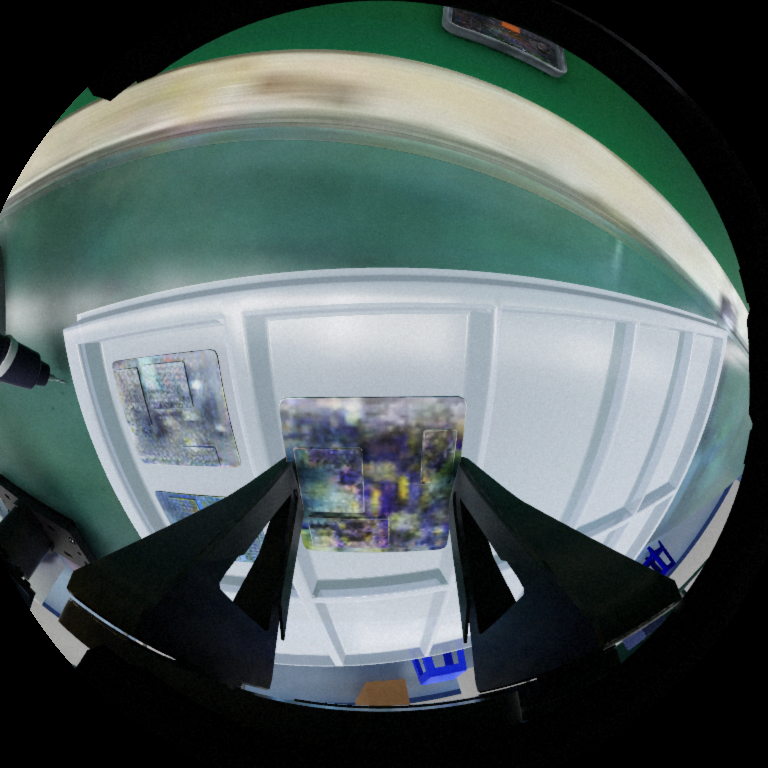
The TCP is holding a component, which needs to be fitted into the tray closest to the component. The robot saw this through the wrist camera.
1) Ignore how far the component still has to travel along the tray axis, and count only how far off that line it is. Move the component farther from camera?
Yes
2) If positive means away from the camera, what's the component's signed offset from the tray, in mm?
-28 mm
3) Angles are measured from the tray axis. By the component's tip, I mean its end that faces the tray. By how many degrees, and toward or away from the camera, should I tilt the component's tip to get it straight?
4 degrees, toward the camera.
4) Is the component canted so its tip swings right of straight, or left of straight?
Right
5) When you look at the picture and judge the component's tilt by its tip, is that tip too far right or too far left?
The tip is too far right.
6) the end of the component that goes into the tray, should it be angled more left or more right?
left
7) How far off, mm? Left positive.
1 mm
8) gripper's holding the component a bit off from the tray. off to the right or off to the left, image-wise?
to the left
